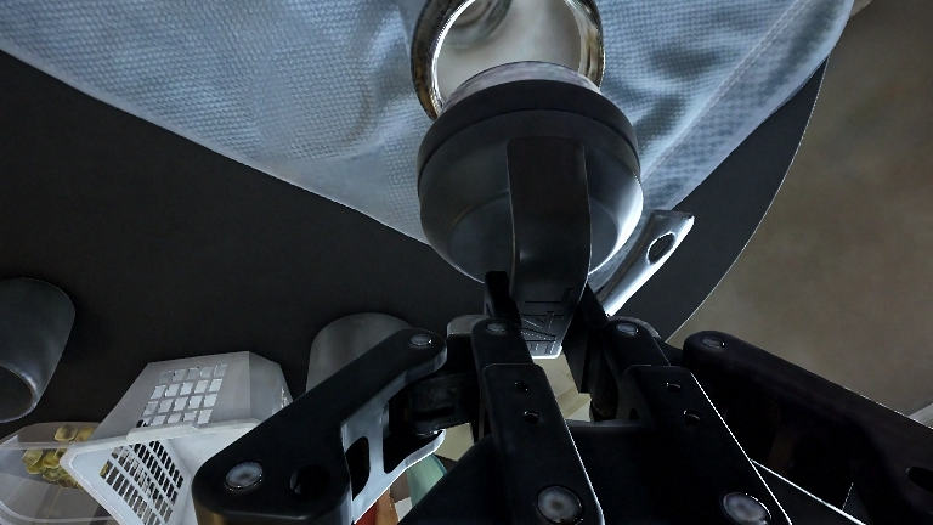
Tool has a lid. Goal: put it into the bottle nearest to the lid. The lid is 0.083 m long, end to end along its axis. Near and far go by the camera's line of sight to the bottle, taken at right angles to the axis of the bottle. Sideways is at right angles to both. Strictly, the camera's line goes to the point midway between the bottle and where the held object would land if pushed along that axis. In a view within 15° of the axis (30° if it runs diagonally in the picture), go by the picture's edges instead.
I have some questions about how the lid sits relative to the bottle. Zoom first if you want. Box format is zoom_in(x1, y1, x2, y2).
zoom_in(220, 0, 740, 520)
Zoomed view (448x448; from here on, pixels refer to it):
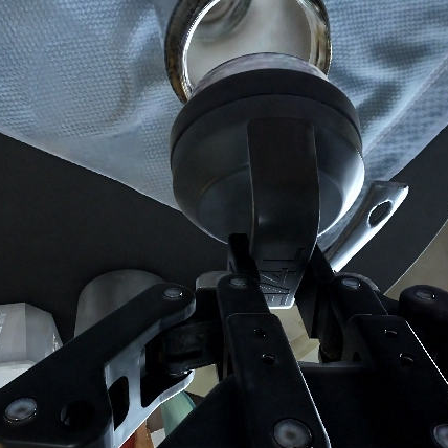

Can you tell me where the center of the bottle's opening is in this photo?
(256, 66)

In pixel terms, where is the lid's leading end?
(260, 119)

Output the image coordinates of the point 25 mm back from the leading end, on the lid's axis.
(264, 159)

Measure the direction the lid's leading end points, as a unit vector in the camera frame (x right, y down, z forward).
[0.00, -0.82, 0.58]

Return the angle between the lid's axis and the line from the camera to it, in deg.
42

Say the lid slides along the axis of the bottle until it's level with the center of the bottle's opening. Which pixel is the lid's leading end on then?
(247, 96)

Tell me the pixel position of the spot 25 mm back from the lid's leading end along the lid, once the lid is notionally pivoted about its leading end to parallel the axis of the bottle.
(274, 145)

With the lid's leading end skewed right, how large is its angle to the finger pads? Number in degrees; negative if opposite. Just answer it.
1

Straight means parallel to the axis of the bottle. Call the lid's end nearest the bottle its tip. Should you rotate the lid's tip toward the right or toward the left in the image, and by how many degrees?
Toward the left, 16°

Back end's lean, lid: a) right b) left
b

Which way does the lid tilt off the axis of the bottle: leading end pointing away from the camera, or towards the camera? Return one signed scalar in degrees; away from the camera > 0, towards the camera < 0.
-9

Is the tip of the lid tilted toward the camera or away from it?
toward

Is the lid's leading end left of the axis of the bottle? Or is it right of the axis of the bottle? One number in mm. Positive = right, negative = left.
-11.0

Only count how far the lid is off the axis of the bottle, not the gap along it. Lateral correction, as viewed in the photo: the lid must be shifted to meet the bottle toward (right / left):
Right

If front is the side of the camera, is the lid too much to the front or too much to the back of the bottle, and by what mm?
Too much to the back, 10.1 mm.
